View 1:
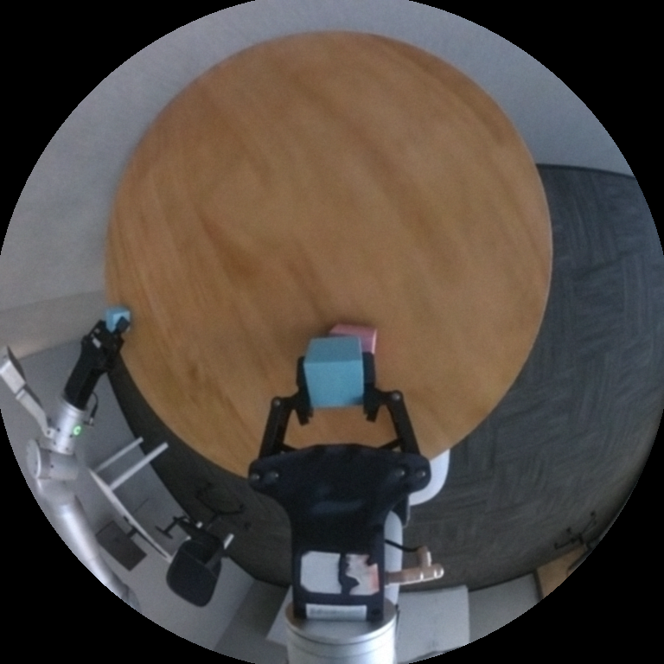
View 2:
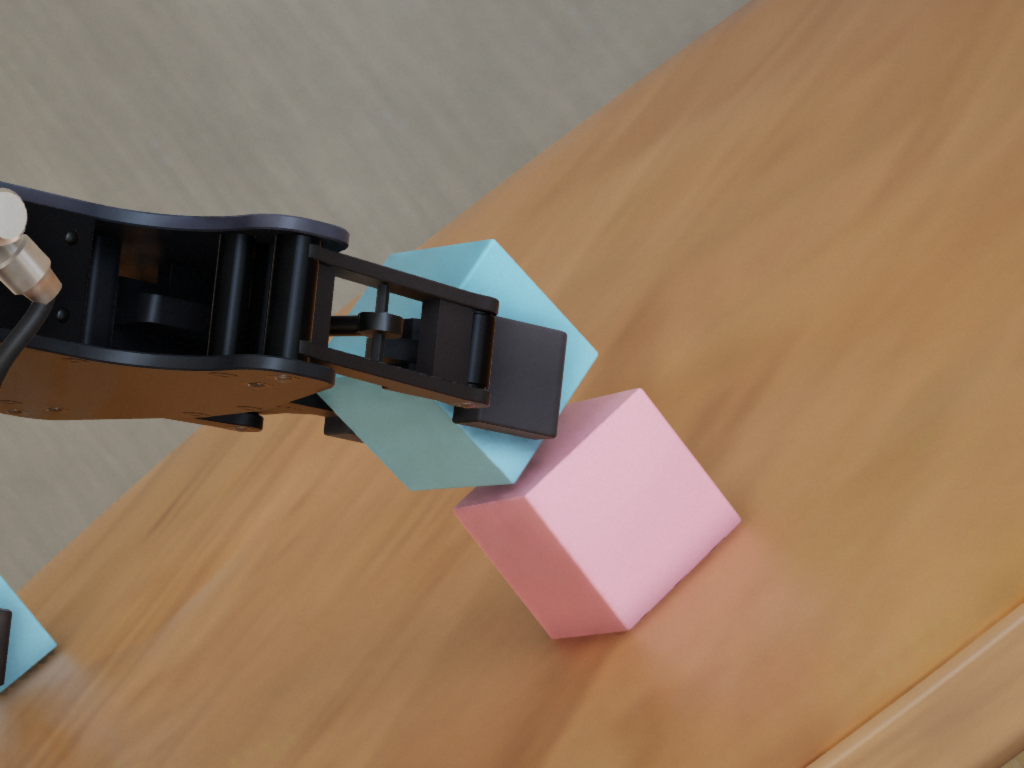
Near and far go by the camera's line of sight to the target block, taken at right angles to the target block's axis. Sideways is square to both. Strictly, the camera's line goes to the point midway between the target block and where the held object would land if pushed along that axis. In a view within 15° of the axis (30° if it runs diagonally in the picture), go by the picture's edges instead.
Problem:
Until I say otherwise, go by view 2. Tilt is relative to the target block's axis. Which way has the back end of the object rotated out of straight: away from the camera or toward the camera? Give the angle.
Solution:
Toward the camera, 14°

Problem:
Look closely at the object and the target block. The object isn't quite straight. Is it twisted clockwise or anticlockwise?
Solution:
anticlockwise

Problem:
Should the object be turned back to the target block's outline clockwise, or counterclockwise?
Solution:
clockwise

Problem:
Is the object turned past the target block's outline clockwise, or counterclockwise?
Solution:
counterclockwise

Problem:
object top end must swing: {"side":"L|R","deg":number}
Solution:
{"side":"R","deg":5}

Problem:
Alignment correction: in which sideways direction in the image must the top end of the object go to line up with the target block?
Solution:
Right

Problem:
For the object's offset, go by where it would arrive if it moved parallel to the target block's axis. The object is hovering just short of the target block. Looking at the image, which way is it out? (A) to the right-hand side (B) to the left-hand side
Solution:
B

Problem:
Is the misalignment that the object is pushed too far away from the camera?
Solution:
Yes
